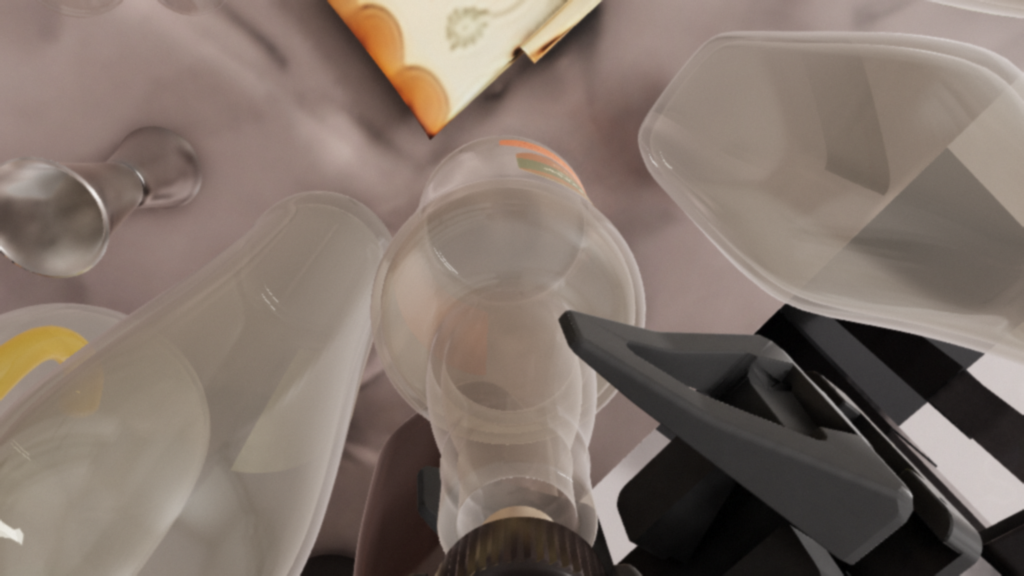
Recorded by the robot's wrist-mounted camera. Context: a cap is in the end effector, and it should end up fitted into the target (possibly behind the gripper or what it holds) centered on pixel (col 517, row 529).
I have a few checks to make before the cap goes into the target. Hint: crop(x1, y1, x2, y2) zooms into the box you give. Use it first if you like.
crop(410, 376, 610, 576)
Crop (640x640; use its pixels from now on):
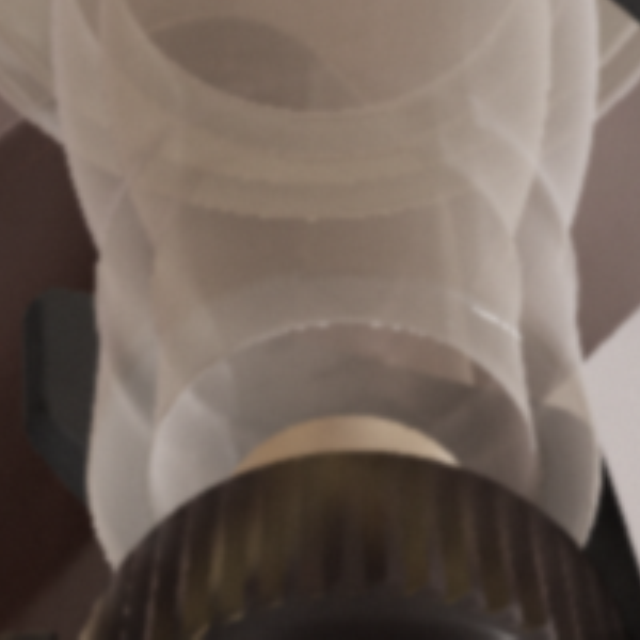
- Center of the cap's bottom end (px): [348, 532]
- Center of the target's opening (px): [345, 492]
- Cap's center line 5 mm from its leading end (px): [350, 585]
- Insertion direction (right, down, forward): [-0.02, -0.37, 0.93]
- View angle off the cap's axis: 32°
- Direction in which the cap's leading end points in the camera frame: [-0.01, -0.20, 0.98]
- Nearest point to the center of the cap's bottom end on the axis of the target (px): [347, 556]
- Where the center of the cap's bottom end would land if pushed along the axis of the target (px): [345, 469]
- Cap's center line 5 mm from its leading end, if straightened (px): [351, 599]
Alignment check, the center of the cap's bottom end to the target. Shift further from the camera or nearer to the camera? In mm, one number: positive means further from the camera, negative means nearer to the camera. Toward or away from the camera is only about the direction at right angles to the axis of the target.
2
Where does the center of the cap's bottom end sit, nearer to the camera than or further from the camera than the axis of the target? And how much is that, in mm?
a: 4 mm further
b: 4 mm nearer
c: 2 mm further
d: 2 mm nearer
d
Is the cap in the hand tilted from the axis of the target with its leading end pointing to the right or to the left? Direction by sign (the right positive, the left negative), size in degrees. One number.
0
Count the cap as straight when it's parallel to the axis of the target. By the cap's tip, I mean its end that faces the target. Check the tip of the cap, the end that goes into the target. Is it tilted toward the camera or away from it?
Away from it
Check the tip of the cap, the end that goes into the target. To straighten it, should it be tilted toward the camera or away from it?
Toward the camera
